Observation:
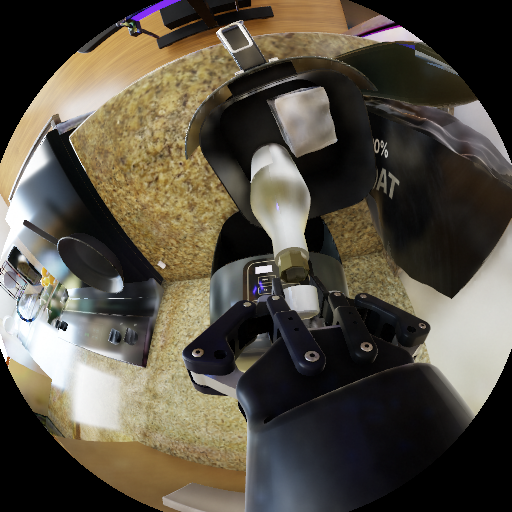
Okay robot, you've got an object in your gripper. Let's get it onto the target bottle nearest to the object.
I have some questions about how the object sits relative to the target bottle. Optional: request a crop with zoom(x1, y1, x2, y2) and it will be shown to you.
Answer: zoom(260, 240, 360, 340)
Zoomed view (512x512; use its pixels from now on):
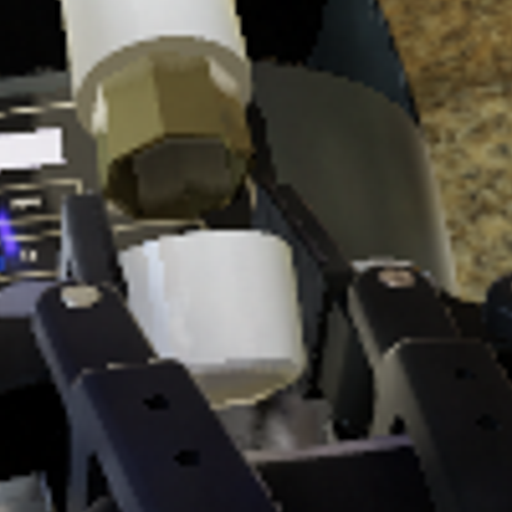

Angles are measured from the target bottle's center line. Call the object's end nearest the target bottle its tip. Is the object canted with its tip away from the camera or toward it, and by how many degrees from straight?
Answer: Tip toward the camera, 11°

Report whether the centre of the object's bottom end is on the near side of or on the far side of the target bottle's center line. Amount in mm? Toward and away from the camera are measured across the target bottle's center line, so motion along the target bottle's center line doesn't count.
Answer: 7 mm to the far side

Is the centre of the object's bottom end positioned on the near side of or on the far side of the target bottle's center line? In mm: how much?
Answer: 7 mm to the far side

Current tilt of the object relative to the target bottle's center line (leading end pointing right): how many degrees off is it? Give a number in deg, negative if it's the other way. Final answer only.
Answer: 2

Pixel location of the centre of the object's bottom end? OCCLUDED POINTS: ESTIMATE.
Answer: (195, 267)

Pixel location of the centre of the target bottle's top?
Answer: (179, 179)

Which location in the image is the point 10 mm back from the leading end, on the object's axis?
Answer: (202, 327)

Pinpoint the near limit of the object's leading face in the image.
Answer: (189, 233)

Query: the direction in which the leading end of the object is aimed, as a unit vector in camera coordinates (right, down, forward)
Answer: [-0.03, -0.86, 0.51]

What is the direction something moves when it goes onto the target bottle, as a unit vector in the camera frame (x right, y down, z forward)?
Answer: [-0.01, -0.74, 0.67]

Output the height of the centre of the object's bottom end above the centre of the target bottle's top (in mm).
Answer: 12

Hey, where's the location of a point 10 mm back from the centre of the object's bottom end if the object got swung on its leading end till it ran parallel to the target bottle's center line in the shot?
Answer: (203, 322)

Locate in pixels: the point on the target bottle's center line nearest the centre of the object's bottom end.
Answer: (189, 244)

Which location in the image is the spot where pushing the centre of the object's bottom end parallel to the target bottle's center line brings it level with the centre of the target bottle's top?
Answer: (185, 204)

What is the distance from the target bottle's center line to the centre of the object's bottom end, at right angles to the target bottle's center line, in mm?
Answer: 7
